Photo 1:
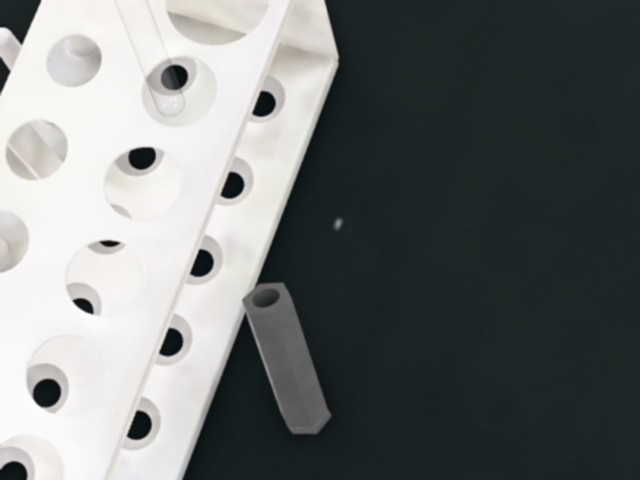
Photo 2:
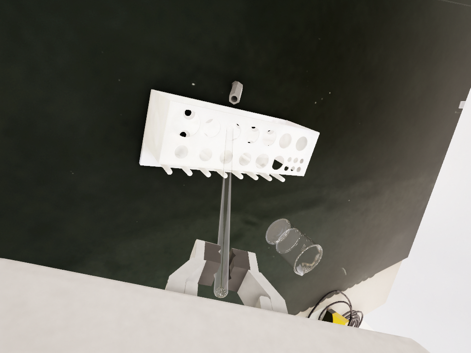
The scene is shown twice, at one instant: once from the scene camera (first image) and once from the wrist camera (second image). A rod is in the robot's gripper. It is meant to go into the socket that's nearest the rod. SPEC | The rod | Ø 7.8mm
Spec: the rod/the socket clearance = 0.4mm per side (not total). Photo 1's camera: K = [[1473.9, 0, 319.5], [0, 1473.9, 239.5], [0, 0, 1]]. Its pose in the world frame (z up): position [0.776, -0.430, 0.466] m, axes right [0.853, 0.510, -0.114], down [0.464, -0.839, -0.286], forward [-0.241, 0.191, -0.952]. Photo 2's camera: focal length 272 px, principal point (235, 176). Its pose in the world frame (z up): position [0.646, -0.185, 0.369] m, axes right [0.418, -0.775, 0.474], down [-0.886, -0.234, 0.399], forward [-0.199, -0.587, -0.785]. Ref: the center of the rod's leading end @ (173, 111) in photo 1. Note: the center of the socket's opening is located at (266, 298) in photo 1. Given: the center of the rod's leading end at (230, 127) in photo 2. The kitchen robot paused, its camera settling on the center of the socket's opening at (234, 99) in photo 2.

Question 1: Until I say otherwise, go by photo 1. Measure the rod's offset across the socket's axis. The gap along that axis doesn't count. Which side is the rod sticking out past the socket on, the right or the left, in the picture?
left

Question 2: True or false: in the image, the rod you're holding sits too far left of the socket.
True

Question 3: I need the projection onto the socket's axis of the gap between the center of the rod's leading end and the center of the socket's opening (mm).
70.5 mm

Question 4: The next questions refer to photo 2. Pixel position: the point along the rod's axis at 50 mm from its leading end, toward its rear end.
(228, 150)

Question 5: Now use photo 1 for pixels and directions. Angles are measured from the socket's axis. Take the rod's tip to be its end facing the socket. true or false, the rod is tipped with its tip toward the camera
false

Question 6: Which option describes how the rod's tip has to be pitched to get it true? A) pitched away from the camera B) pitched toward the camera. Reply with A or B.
B

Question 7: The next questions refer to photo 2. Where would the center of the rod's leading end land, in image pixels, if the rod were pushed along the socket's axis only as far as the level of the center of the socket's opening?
(236, 104)

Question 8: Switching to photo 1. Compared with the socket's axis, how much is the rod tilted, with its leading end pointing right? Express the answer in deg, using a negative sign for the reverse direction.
1

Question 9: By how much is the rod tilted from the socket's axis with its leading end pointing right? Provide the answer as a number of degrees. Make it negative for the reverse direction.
1

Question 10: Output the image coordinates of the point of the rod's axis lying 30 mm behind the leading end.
(138, 21)

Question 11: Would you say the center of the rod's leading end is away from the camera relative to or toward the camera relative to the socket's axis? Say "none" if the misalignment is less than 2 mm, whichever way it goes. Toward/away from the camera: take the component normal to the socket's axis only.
none

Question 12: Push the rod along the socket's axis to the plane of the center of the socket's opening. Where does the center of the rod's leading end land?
(242, 307)

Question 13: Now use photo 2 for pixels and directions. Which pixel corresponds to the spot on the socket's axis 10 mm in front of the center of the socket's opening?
(233, 101)

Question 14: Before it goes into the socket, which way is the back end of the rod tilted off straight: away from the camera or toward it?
The back end is tilted 2° toward the camera.

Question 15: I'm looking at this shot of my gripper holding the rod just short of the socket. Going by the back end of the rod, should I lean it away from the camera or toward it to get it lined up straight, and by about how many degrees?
Away from the camera, 2°
